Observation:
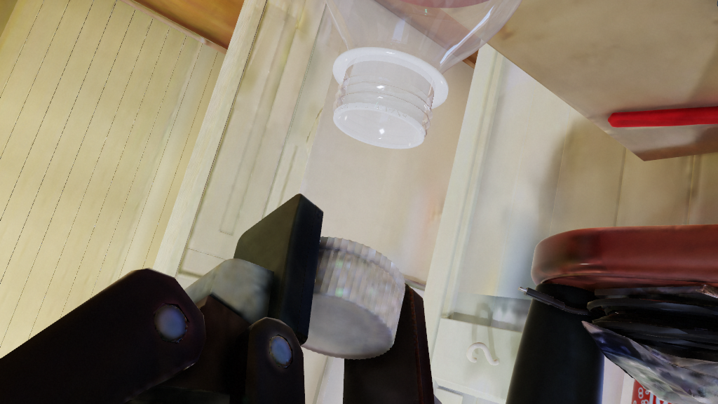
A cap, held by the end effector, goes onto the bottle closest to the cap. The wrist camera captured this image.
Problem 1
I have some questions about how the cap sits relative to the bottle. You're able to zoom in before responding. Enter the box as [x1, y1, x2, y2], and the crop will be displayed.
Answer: [180, 20, 510, 350]
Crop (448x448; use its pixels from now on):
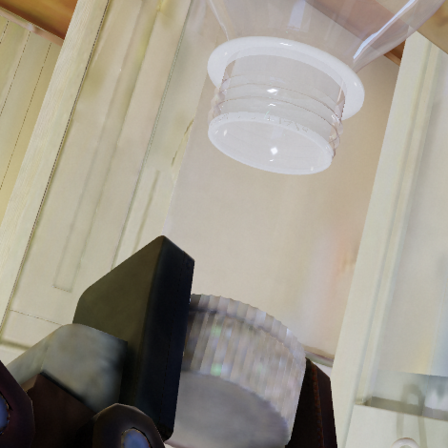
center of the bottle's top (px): x=268, y=148
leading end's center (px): x=222, y=346
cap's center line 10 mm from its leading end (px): x=208, y=395
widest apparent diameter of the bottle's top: 127 px
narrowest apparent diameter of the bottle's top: 48 px
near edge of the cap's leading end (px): x=235, y=297
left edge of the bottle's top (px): x=206, y=132
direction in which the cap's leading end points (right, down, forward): [0.21, -0.73, 0.65]
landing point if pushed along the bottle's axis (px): x=274, y=143
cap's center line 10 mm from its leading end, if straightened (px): x=207, y=402
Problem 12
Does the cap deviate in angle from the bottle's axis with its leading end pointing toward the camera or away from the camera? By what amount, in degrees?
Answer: away, 26°
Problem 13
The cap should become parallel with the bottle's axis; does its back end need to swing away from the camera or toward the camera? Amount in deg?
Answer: away, 26°
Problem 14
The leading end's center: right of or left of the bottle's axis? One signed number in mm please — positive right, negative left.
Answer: +1
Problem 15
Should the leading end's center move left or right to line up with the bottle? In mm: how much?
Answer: left, 1 mm
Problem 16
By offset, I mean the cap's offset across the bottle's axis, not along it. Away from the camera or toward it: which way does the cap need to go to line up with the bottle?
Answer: away
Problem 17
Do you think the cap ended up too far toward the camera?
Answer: Yes
